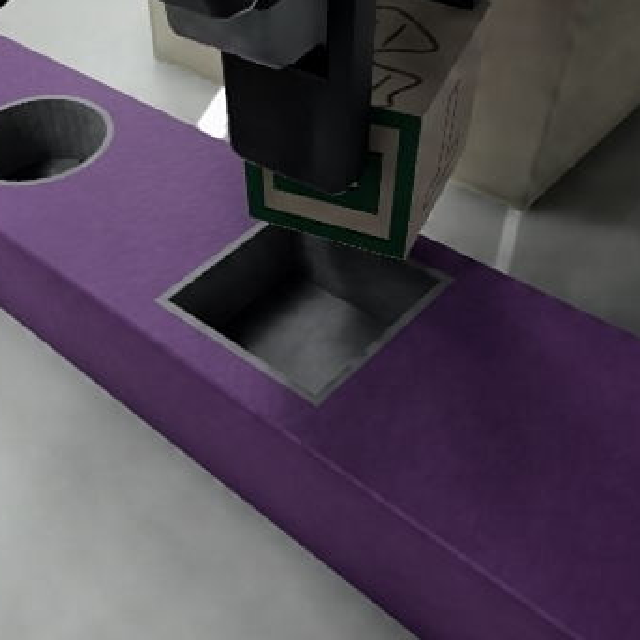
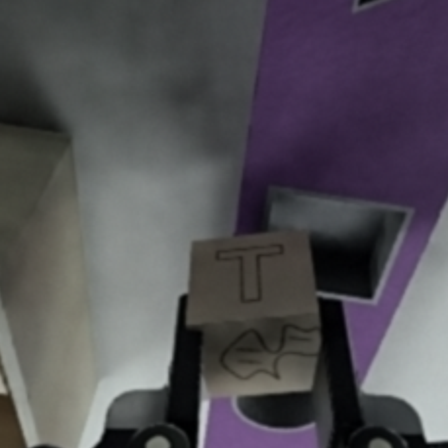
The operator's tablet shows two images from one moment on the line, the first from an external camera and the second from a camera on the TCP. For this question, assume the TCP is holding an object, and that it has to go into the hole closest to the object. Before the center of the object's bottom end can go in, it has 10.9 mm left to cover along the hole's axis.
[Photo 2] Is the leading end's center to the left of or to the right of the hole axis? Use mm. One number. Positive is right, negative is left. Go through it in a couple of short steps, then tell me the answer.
Leading end at (256, 274), hole at (327, 250)
Gap along the axis ≈ 10.9 mm
Pushed straight in, it lands at (259, 248)
Its miss has a component of 67.7 px left
Scale that way ≈ 3.54 px/mm
Offset = 67.7 / 3.54 = 19.1 mm
So: -19.1

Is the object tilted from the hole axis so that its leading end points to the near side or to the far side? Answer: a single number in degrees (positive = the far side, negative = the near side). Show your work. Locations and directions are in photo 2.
Leading end at (256, 274)
20 mm back along its center line: (257, 330)
If it were straight, that would be at (249, 330)
The difference has a component of 0.4 px to the near side
At about 2.61 px/mm, that's 0.4 / 2.61 = 0.2 mm
Its rear end leans asin(0.2 / 20) = 1° that way, so its leading end points to the far side
So: 1

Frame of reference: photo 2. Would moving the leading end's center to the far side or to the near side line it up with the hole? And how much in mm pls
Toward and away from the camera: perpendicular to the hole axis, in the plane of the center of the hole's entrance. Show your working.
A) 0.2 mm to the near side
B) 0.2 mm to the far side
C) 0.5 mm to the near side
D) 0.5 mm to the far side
Photo 2: leading end at (256, 274), hole at (327, 250)
Photo 1: leading end at (357, 184), hole at (302, 290)
Let g be the gap along the axis, d the offset away from photo 2's camera, and s the offset to the right in photo 2
s ≈ -19.1 mm
In photo 2 it looks 6.6 mm out along the axis: 0.66 g + 0.75 d + 0.06 s = 6.6
In photo 1 it looks 8.9 mm across the axis (right is positive): -0.87 d - 0.49 s = 8.9
Solving: g = 11.1 mm, d = 0.5 mm
So: C

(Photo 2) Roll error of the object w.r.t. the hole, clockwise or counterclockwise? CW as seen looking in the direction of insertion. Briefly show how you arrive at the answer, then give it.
Across its leading end, its midline runs from (201, 280) to (311, 269)
Matched to the hole, that would run from (201, 269) to (310, 279)
So it's rolled about 15° counterclockwise
So: Counterclockwise

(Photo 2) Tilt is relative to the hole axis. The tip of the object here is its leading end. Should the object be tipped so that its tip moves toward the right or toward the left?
Its tip should move toward the right.

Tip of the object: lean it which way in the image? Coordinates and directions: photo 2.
Right

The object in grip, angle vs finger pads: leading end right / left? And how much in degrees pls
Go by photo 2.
0°
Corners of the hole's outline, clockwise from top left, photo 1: (167, 299), (292, 205), (441, 280), (314, 395)
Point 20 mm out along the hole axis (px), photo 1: (306, 200)
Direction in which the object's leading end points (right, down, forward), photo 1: [0.16, 0.60, 0.79]
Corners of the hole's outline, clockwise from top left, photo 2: (274, 191), (408, 212), (372, 300), (256, 282)
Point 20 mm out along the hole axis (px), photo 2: (327, 301)
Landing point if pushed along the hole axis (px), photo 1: (352, 230)
